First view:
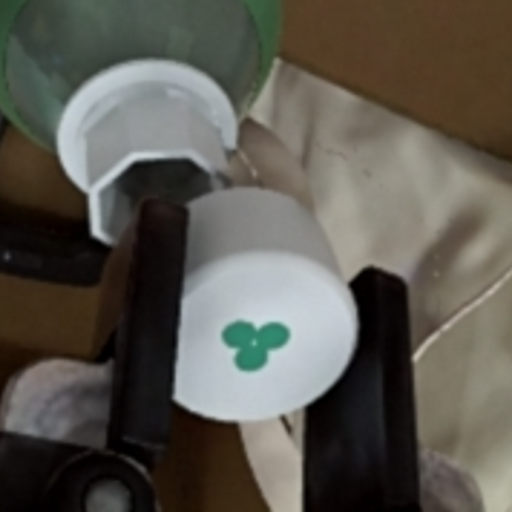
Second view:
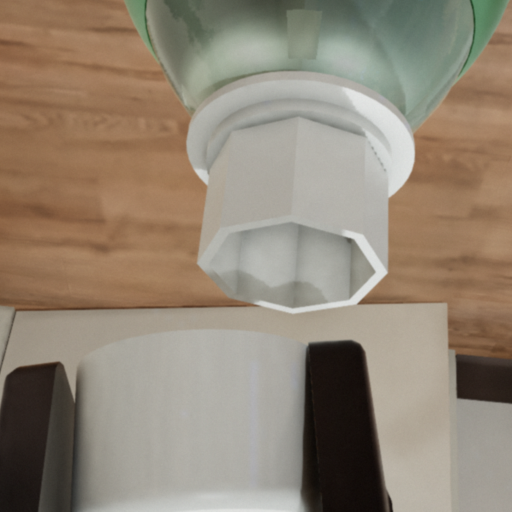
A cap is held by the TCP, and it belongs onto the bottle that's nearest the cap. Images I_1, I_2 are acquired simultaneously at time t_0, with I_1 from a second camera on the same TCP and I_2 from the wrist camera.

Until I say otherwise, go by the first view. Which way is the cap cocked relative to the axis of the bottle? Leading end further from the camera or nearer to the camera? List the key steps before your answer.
Leading end at x=238, y=270
10 mm back along its center line: x=247, y=309
If it were straight, that would be at x=251, y=318
The difference has a component of 8.4 px nearer to the camera
At about 4.42 px/mm, that's 8.4 / 4.42 = 1.9 mm
Its rear end leans asin(1.9 / 10) = 11° that way, so its leading end points further from the camera
Answer: further

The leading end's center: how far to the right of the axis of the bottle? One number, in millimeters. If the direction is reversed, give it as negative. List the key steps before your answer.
Leading end at x=238, y=270, bottle at x=161, y=207
Gap along the axis ≈ 14.0 mm
Pushed straight on, it lands at x=222, y=212
Its miss has a component of 58.3 px to the right
Scale that way ≈ 6.03 px/mm
Offset = 58.3 / 6.03 = 9.7 mm
Answer: 9.7

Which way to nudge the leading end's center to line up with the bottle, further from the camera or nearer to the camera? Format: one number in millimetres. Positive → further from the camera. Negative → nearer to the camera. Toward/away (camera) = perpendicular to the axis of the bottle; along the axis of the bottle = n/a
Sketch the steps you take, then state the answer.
The first view: leading end at x=238, y=270, bottle at x=161, y=207
The second view: leading end at x=200, y=370, bottle at x=292, y=269
Let g be the gap along the axis, d the offset away from the first view's camera, and s the offset to the right in the first view
s ≈ 9.7 mm
In the first view it looks 12.1 mm out along the axis: 0.66 g + 0.75 d - 0.04 s = 12.1
In the second view it looks 13.4 mm out along the axis: 0.86 g - 0.41 d + 0.31 s = 13.4
Solving: g = 14.1 mm, d = 4.2 mm
Answer: -4.2

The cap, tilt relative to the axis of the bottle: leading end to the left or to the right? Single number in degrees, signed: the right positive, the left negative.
1
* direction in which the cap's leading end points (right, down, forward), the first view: [-0.16, -0.52, 0.84]
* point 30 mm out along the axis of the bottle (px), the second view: x=272, y=498
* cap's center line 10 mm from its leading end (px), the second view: x=202, y=451
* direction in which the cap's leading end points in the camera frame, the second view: [-0.06, -0.89, 0.45]
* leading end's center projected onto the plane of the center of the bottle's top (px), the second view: x=214, y=272

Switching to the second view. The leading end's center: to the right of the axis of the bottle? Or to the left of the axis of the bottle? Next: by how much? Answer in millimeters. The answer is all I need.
10.1 mm left
